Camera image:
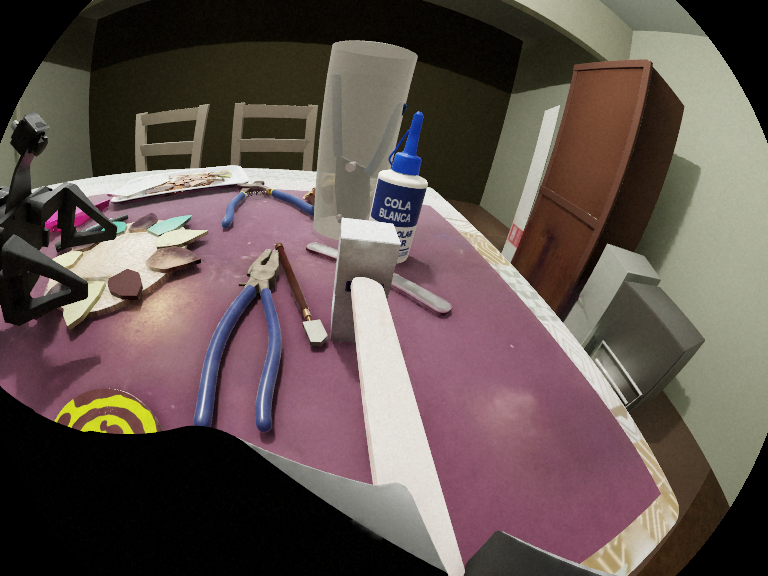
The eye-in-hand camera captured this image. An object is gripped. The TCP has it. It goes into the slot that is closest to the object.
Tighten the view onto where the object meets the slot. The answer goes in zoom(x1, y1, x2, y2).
zoom(290, 250, 460, 420)
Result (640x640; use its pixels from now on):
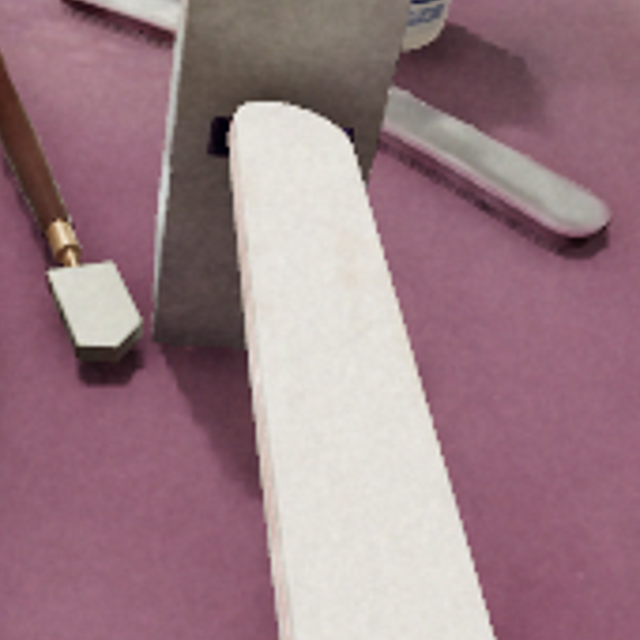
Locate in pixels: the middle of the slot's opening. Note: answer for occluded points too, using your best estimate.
(281, 142)
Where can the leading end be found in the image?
(285, 114)
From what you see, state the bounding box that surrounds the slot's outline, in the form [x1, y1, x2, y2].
[212, 118, 349, 164]
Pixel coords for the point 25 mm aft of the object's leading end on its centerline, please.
(300, 195)
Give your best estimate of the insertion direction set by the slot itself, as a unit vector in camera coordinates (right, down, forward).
[-0.12, -0.58, 0.81]
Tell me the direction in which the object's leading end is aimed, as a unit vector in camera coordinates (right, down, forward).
[-0.14, -0.49, 0.86]
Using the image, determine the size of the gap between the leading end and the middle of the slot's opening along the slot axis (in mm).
9
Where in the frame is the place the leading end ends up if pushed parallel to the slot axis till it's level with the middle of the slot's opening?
(282, 84)
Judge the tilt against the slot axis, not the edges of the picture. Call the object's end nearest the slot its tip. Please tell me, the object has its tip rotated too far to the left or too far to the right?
Too far to the left.
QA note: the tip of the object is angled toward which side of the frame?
Left
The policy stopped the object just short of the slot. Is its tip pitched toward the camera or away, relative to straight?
Its tip is pitched away from the camera.
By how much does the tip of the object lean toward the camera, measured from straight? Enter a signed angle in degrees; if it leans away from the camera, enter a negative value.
-6°
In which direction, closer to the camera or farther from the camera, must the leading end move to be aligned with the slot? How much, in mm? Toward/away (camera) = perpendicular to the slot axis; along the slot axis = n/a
12 mm farther
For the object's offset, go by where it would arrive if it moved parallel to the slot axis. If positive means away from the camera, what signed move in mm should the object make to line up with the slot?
+12 mm
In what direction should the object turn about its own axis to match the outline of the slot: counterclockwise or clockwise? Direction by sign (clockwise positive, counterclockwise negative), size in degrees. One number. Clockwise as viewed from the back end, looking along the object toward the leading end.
-10
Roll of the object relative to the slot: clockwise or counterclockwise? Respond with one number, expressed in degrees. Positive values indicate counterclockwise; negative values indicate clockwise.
-10
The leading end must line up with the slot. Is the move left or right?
Left
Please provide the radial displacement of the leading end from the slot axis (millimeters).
12
